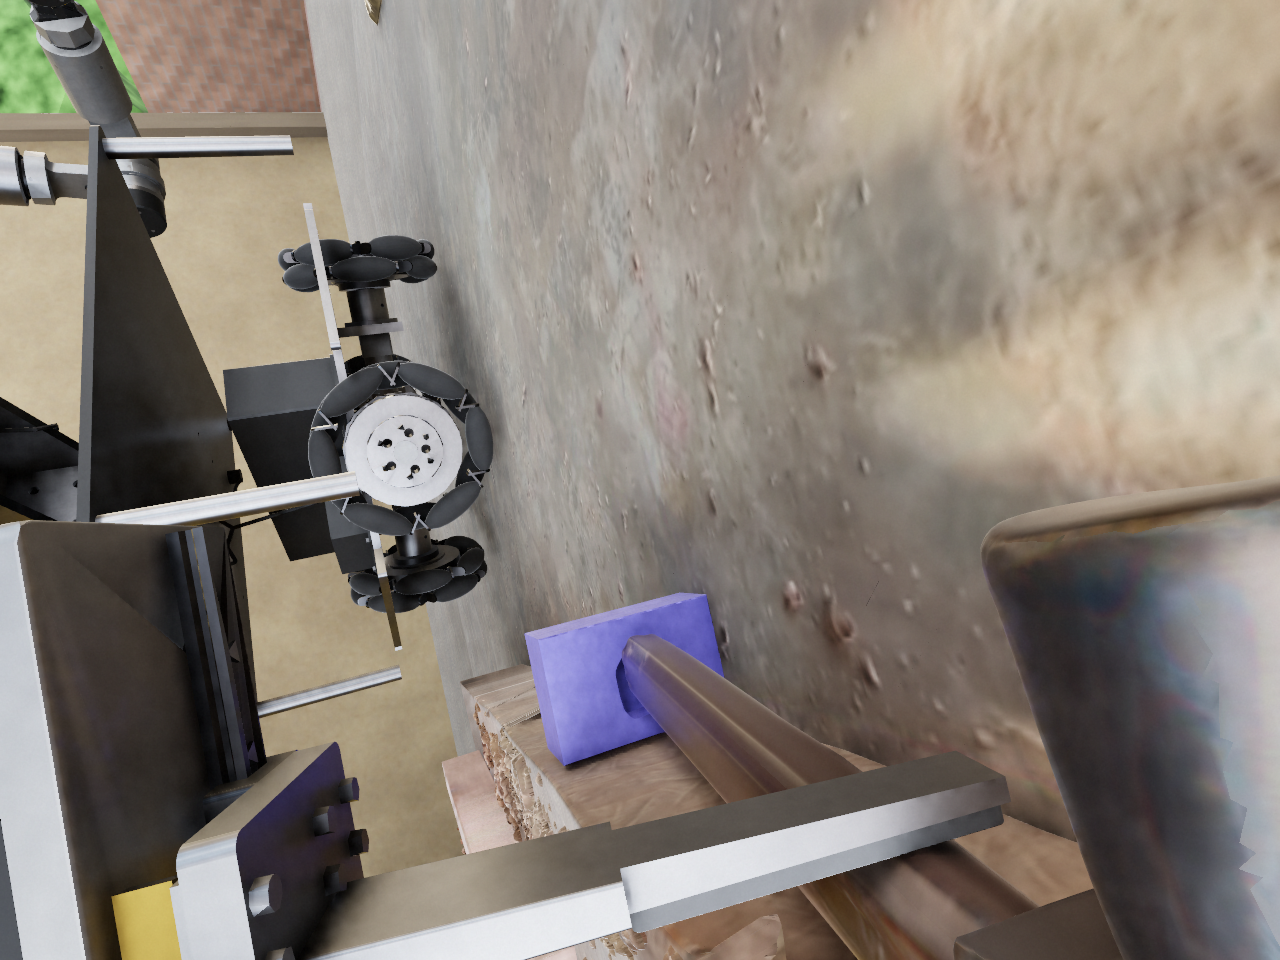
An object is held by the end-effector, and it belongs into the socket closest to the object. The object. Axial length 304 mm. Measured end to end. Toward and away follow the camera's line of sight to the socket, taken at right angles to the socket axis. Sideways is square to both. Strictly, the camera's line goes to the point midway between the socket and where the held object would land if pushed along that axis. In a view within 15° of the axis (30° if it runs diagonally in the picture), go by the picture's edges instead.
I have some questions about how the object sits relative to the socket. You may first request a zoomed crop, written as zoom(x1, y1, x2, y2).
zoom(590, 560, 820, 790)
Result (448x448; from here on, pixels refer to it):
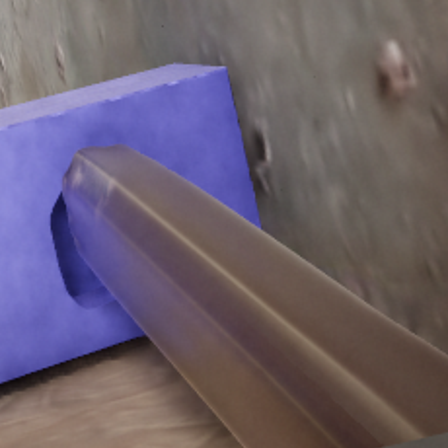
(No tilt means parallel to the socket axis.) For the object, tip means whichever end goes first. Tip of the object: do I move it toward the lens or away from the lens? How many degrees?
Toward the lens, 8°
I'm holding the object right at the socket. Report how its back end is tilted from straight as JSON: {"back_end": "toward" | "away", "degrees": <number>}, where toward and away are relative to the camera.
{"back_end": "toward", "degrees": 8}
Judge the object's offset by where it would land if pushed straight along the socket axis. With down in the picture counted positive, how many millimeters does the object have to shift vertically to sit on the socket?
8.8 mm
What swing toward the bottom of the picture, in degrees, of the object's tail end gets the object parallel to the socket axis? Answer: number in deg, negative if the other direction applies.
-5
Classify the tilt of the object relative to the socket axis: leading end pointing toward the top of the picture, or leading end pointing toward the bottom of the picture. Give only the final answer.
Up
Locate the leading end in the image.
(108, 202)
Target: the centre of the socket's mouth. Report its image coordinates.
(99, 239)
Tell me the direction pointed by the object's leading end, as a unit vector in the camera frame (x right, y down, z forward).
[-0.17, 0.09, 0.98]
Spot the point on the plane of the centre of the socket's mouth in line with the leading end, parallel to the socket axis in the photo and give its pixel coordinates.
(105, 201)
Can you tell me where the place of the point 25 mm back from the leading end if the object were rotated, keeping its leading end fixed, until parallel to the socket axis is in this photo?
(146, 215)
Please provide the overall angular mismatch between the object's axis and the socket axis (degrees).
10
